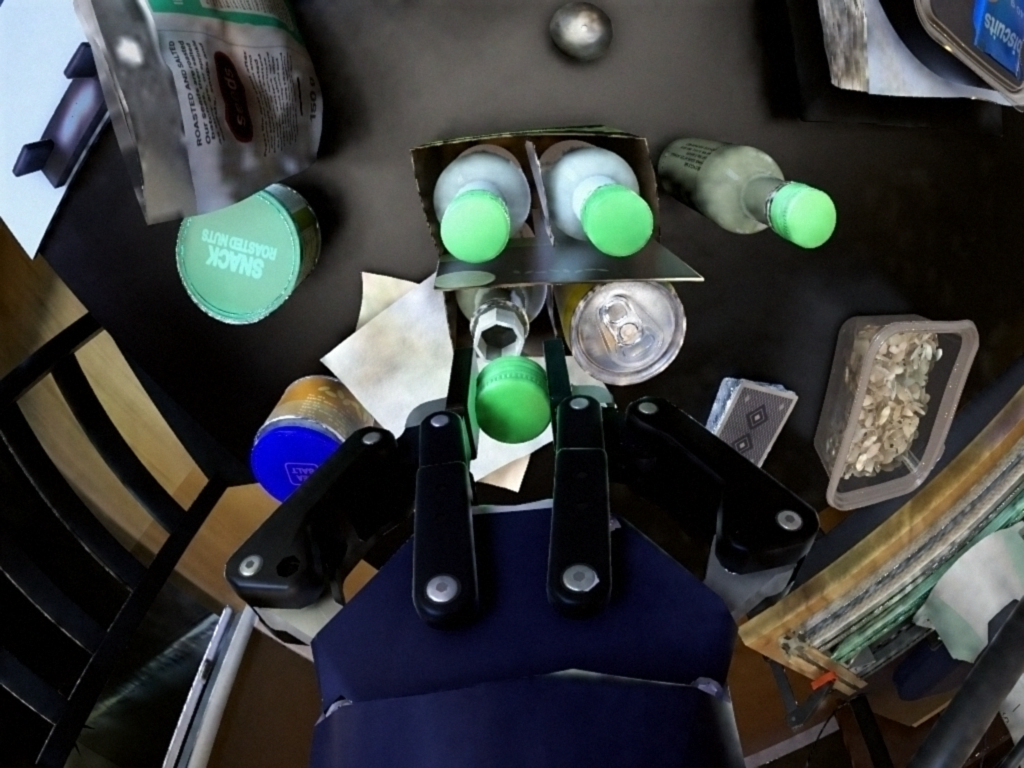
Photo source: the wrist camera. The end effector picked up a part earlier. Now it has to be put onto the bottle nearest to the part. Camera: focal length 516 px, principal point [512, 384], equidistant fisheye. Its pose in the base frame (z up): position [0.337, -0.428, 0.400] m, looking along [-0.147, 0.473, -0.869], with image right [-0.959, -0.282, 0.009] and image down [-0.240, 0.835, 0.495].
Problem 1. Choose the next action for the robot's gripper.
Shift the part 5.3 mm to the left. Then guide it straight on.
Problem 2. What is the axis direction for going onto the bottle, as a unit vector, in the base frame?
[0.00, 0.00, -1.00]
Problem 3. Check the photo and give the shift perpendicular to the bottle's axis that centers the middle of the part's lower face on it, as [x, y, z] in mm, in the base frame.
[5.1, 1.6, 0.0]
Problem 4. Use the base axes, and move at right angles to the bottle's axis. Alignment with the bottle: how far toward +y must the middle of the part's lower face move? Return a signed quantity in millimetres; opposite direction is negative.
1.6
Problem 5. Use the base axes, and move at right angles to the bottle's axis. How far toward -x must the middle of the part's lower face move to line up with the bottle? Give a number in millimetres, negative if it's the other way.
-5.1
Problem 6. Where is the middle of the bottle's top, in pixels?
[498, 343]
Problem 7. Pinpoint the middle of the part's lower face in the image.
[513, 386]
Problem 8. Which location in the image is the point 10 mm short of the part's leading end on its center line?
[513, 402]
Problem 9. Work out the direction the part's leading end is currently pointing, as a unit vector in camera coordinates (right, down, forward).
[-0.01, -0.50, 0.87]
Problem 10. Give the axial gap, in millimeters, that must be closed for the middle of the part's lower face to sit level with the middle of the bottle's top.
35.0 mm
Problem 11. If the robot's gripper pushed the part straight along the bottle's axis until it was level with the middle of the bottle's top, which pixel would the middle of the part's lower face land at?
[512, 343]
